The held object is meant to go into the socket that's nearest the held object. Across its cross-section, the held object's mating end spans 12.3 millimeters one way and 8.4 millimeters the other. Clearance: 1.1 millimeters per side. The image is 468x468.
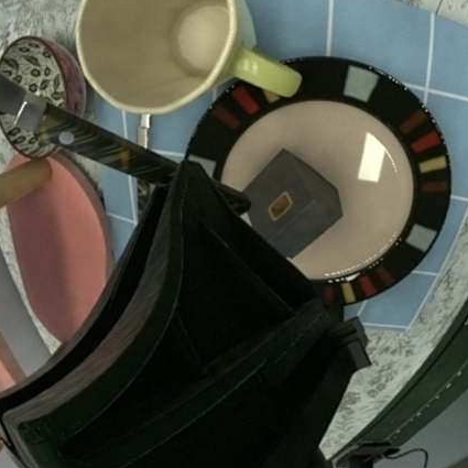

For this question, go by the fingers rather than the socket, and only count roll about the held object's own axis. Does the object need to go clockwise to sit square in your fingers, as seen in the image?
Yes
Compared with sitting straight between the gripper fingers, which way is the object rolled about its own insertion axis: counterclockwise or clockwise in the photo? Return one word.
counterclockwise
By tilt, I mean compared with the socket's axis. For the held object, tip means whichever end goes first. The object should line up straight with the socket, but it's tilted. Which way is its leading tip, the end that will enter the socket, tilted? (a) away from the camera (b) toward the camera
a
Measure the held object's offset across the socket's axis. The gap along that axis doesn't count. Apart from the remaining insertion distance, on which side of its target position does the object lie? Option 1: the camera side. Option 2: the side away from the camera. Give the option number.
1
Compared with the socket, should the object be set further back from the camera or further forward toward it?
Further back
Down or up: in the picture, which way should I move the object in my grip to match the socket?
up
